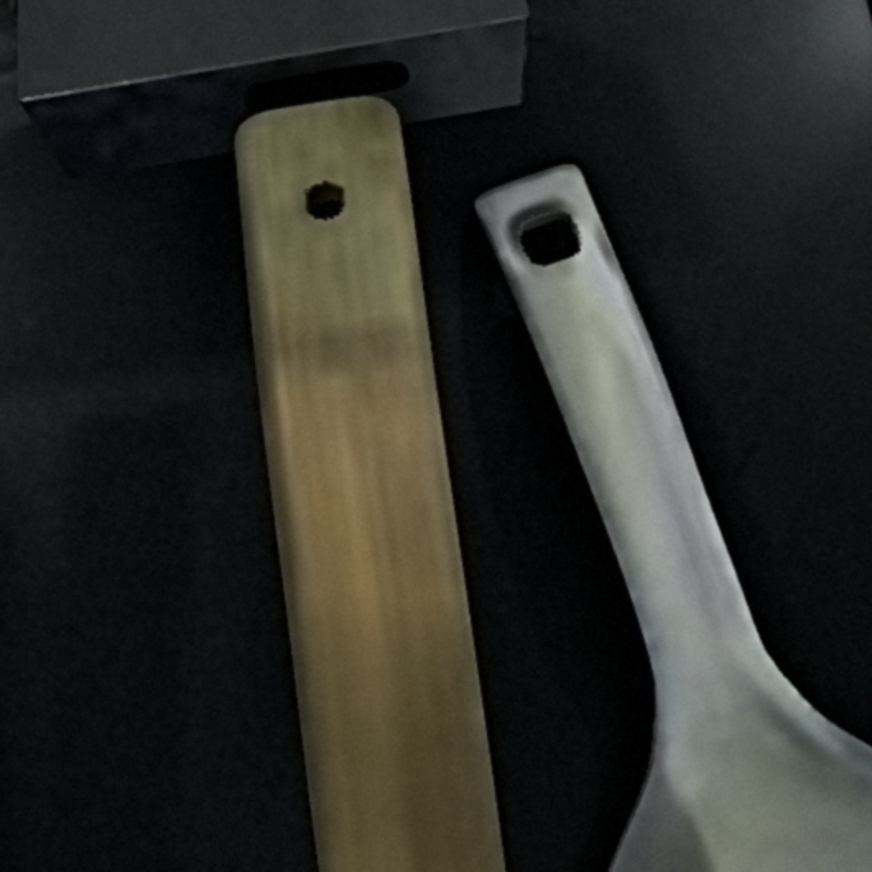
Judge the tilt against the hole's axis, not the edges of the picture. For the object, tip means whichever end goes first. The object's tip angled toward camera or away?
toward
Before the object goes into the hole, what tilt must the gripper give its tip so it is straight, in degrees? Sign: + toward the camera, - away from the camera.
-4°
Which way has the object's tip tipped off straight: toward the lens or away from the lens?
Toward the lens, by 4°.
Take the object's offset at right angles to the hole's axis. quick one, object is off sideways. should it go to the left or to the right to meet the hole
to the right
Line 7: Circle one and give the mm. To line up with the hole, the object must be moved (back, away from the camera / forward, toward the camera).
Back, away from the camera, 2.5 mm
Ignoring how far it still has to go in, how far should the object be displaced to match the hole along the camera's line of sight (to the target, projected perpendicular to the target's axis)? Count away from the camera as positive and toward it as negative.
+2.5 mm
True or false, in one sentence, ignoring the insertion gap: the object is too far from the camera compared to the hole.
False, it is not too far from the camera.
